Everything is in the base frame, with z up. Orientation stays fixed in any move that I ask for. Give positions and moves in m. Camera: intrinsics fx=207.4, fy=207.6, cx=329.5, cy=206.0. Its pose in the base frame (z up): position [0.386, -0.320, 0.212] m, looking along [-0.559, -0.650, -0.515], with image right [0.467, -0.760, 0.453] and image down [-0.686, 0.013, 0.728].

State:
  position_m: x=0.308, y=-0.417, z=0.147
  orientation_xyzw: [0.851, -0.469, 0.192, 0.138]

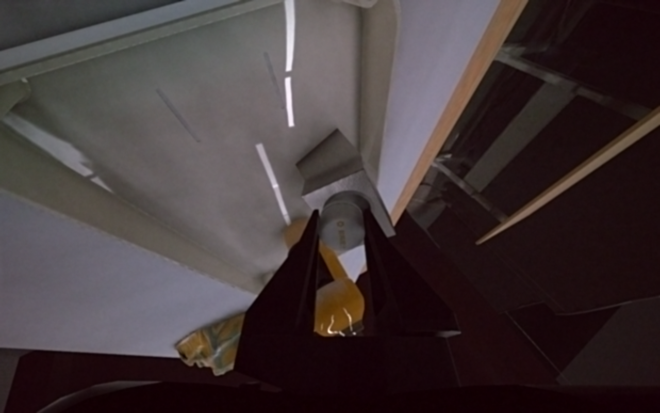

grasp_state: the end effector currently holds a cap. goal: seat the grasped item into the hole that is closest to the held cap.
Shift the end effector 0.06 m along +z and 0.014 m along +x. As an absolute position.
x=0.322, y=-0.417, z=0.207
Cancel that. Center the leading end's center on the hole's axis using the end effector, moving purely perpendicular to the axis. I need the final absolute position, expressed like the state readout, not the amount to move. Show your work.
Now at x=0.308, y=-0.417, z=0.147
Move by x=-0.004, y=-0.008, z=0.005
x: 0.308 - 0.004 = 0.304
y: -0.417 - 0.008 = -0.425
z: 0.147 + 0.005 = 0.152
=> x=0.304, y=-0.425, z=0.152
